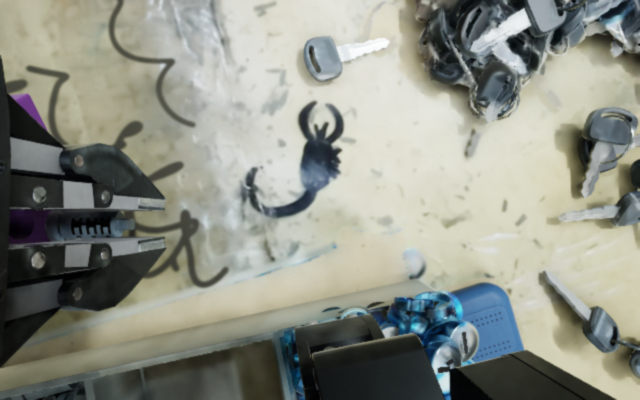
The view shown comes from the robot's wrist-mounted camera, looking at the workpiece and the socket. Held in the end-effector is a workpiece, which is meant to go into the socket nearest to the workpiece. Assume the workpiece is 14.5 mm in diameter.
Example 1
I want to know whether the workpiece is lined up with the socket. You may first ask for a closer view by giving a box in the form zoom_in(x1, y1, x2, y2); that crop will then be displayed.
zoom_in(0, 140, 210, 350)
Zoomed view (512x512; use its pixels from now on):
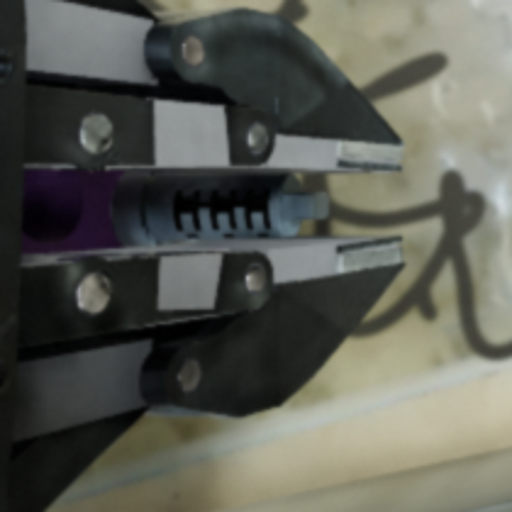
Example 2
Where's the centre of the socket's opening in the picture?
(46, 193)
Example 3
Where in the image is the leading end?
(133, 208)
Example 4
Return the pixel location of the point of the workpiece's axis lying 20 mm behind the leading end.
(256, 206)
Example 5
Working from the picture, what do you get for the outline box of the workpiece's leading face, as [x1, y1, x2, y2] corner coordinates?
[109, 167, 155, 249]
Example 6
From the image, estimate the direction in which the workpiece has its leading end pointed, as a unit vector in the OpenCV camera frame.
[-0.99, 0.00, -0.17]
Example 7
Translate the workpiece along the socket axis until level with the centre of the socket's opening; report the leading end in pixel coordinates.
(66, 216)
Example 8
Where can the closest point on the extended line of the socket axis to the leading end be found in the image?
(115, 185)
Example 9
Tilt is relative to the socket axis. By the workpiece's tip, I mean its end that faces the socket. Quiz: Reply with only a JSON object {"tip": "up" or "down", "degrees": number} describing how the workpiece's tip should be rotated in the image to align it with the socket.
{"tip": "down", "degrees": 7}
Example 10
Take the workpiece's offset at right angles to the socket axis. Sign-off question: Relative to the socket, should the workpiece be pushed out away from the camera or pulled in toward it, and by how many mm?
In toward the camera, 3.6 mm
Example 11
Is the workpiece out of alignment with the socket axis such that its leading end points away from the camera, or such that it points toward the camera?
toward
